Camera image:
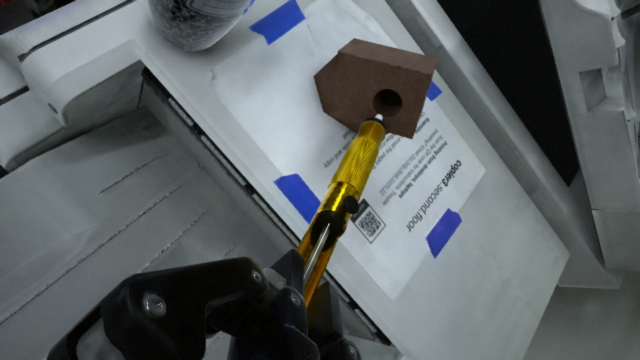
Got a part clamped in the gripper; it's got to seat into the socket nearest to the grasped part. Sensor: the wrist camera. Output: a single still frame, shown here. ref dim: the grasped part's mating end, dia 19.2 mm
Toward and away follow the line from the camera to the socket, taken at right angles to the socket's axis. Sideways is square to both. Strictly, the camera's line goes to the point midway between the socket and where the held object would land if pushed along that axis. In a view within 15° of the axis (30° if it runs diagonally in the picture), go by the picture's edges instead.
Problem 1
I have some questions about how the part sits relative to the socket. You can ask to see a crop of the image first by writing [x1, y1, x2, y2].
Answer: [340, 70, 440, 170]
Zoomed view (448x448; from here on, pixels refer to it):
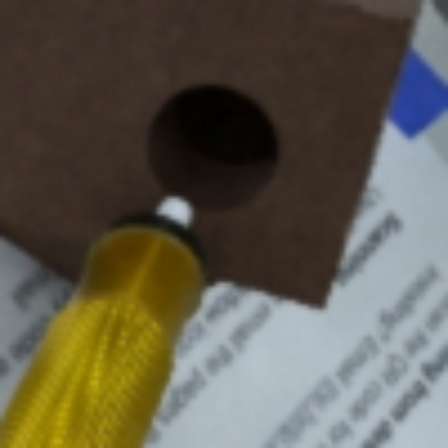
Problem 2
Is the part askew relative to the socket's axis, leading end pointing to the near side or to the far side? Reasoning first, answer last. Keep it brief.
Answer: If it were straight, the part would be seen about 25° from end-on
It's seen about 31° from end-on
Its back end leans 31 - 25 = 6° to the far side, so its leading end points to the near side
Answer: near side
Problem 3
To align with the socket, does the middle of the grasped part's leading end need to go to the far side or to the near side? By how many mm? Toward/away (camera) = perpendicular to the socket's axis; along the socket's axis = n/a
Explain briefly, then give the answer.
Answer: Leading end at (175, 211), socket at (211, 149)
Gap along the axis ≈ 9.8 mm
Pushed straight in, it lands at (187, 190)
Its miss has a component of 47.4 px to the far side
Scale that way ≈ 5.44 px/mm
Offset = 47.4 / 5.44 = 8.7 mm
Answer: near side, 8.7 mm
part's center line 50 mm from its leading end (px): (101, 369)
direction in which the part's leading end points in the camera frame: [0.33, -0.59, 0.74]
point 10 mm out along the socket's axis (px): (199, 169)
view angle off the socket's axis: 22°
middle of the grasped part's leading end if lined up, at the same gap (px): (199, 169)
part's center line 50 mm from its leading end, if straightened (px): (103, 335)
